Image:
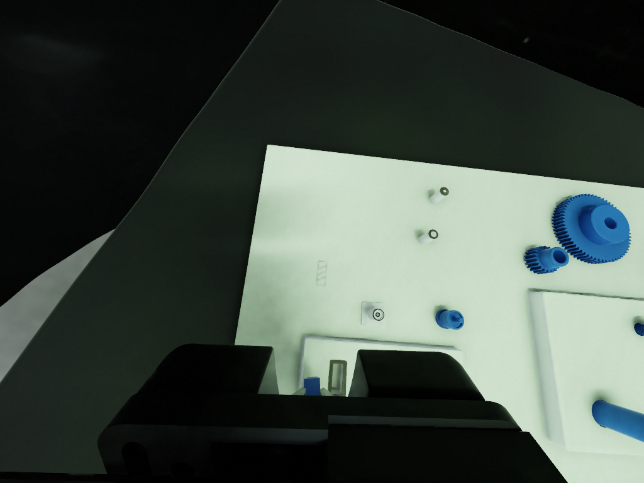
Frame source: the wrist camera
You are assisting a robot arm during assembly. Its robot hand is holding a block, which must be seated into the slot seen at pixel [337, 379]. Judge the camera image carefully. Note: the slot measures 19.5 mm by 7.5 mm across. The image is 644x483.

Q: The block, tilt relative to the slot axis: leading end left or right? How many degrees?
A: Can't tell exactly from this view: somewhere between 9 deg left and 19 deg right. A closer look or another angle would help.
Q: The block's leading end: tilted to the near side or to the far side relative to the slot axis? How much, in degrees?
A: Unclear from this view: somewhere between 16 deg to the near side and 12 deg to the far side. I'd look again from closer, or from another side.
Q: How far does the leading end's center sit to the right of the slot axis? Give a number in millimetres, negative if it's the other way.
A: -17.6
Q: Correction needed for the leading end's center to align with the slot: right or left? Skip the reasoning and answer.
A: Right
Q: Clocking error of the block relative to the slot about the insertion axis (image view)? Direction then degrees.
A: CCW 9 deg
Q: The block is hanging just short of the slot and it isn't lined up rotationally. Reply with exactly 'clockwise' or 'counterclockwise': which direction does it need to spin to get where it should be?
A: clockwise
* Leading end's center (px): [313, 393]
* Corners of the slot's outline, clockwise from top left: [333, 363], [343, 364], [341, 395], [331, 394]
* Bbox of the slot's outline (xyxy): [331, 363, 343, 395]
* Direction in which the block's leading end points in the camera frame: [-0.02, 0.29, 0.96]
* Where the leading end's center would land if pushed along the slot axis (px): [312, 386]
